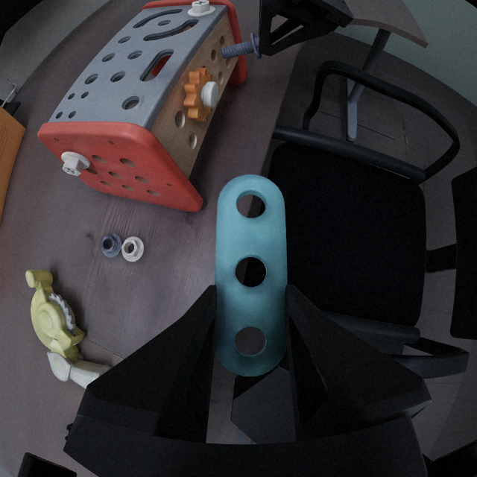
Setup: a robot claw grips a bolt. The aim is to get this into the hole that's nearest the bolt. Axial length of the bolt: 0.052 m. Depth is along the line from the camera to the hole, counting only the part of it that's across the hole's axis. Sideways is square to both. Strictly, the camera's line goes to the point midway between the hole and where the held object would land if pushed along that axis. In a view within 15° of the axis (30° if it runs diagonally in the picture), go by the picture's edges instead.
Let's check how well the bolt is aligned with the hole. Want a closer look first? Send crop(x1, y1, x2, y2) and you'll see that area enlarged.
crop(180, 0, 280, 100)
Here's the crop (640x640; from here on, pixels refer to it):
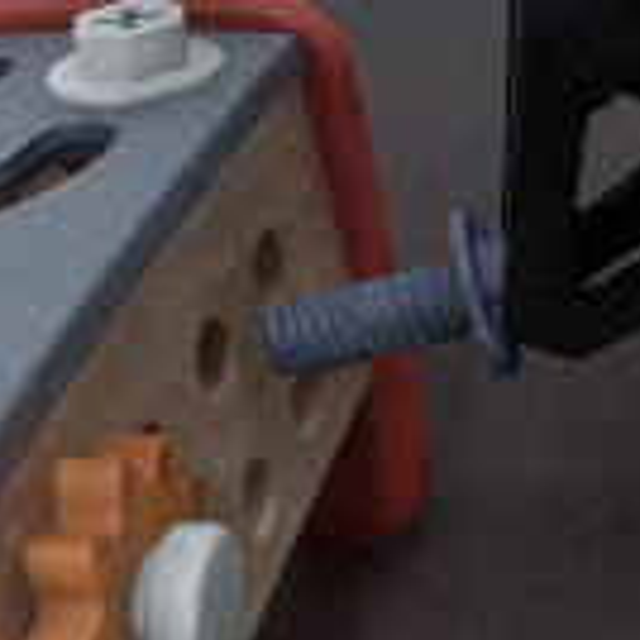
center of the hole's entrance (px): (215, 360)
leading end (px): (272, 343)
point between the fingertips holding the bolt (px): (537, 309)
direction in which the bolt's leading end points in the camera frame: [-0.93, 0.01, 0.36]
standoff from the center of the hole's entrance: 0.0085 m
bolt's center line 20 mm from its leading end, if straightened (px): (379, 339)
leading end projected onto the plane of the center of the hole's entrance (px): (227, 345)
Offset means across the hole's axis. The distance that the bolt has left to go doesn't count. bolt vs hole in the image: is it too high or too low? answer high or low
high
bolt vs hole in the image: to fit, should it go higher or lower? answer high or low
low
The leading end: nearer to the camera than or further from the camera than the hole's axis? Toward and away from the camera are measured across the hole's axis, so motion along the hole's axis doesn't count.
further
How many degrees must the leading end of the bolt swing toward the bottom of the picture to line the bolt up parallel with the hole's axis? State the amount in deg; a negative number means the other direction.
-13
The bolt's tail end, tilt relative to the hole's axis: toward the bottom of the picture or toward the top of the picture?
up
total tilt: 14°
